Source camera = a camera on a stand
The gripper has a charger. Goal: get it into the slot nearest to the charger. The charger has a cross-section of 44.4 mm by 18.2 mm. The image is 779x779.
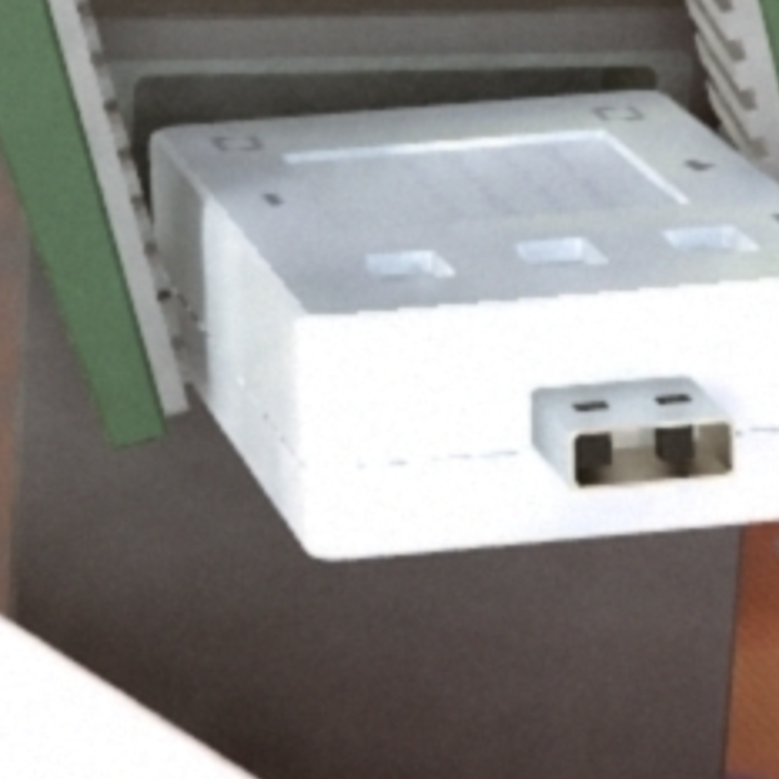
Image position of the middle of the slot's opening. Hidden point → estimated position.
(392, 178)

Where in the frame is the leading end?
(409, 211)

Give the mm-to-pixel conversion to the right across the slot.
11.5

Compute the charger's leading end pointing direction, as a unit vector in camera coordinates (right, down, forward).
[-0.17, -0.20, 0.96]

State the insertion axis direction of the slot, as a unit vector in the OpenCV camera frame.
[-0.21, -0.32, 0.92]

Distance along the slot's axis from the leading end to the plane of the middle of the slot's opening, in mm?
4 mm

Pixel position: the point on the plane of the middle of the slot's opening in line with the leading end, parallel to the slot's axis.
(398, 196)

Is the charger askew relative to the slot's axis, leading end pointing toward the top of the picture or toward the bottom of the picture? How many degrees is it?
down, 7°

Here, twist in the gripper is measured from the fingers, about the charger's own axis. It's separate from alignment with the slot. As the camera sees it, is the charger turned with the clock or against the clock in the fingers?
with

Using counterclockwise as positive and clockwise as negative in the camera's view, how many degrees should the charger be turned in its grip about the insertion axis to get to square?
+13°

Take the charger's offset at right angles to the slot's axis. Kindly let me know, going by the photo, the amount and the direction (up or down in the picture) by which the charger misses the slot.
Down, 2 mm

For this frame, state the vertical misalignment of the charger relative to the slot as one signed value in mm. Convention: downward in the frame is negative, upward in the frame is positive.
-2 mm

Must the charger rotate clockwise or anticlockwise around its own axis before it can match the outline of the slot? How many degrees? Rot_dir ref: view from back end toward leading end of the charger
clockwise, 4°

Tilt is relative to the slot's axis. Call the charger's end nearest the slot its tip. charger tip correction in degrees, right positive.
-2

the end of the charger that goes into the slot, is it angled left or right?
right

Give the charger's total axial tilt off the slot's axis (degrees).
8°
